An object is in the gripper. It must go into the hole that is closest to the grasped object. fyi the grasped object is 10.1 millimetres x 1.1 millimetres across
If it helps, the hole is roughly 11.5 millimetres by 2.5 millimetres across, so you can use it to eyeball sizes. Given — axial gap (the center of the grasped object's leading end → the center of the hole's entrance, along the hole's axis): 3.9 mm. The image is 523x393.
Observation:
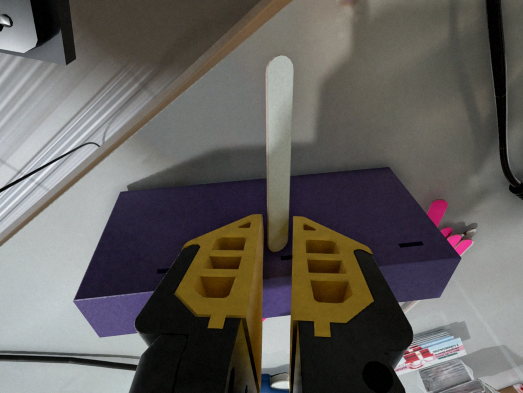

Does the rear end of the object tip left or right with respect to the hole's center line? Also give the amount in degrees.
Right, 1°
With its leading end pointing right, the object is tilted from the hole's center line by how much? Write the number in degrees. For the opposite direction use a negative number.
-1
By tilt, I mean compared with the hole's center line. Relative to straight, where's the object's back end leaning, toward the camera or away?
It's leaning away from the camera.
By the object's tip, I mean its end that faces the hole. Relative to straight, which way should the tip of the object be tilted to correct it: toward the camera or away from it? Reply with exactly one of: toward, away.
away
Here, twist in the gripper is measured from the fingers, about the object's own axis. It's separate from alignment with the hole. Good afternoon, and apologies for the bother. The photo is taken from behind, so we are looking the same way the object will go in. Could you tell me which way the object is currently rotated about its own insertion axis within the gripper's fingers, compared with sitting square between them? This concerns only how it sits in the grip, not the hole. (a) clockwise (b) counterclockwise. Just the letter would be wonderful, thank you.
b
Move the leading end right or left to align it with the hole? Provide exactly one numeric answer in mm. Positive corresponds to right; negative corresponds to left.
7.1
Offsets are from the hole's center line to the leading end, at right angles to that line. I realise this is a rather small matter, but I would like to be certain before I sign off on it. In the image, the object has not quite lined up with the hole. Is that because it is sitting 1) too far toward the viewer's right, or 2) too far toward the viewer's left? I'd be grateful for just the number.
2
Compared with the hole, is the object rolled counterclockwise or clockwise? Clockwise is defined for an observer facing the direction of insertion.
Counterclockwise
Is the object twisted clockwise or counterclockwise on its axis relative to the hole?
Counterclockwise
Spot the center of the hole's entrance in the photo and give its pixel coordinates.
(293, 257)
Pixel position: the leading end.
(277, 250)
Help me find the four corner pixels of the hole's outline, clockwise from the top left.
(280, 256), (304, 253), (305, 257), (281, 260)
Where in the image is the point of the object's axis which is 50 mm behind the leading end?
(279, 146)
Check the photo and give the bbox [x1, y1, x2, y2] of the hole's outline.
[280, 253, 305, 260]
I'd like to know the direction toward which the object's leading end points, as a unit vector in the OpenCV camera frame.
[0.02, 0.86, 0.51]
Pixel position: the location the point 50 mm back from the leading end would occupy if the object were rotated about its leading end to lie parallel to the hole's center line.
(276, 155)
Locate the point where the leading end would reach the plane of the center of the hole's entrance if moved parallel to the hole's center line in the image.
(277, 256)
